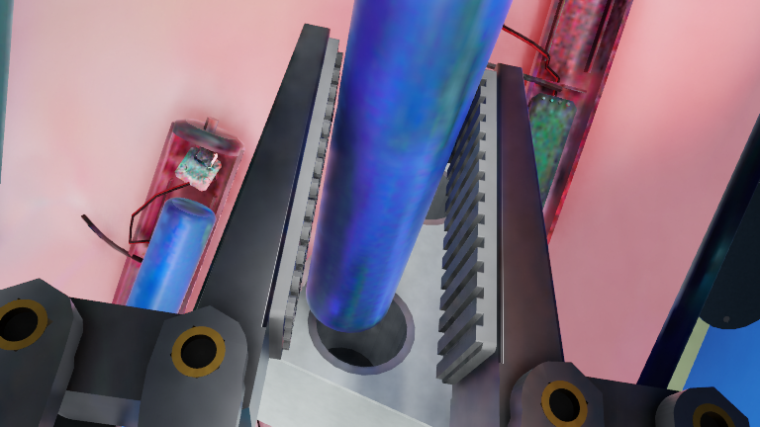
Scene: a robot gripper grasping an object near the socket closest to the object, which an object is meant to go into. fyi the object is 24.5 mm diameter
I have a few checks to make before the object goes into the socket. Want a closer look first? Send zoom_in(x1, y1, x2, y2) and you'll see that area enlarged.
zoom_in(160, 37, 550, 427)
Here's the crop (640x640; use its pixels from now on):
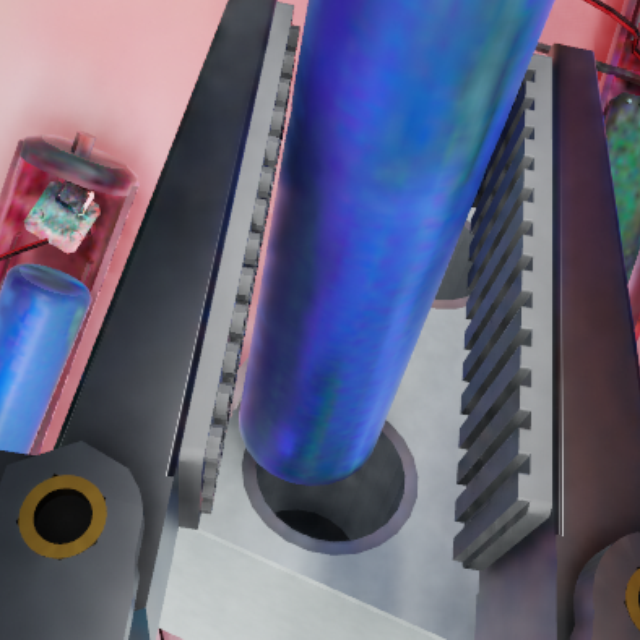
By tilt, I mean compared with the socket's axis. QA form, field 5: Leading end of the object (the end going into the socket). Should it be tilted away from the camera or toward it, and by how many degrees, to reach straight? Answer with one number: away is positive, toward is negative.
-2°
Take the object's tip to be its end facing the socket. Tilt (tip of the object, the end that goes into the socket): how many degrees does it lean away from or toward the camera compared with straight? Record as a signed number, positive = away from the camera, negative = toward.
2°
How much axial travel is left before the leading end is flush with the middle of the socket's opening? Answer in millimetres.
2.2 mm
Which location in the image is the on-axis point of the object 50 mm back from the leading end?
[359, 243]
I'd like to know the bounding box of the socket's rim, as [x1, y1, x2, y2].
[255, 407, 405, 541]
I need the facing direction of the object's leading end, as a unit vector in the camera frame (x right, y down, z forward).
[-0.19, 0.62, 0.76]
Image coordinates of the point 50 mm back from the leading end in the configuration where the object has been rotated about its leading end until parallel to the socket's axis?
[364, 233]
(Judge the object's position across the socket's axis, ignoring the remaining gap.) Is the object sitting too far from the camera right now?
Yes
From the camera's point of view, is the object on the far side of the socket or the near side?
The far side
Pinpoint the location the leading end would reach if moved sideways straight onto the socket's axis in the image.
[333, 464]
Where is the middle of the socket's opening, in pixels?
[331, 471]
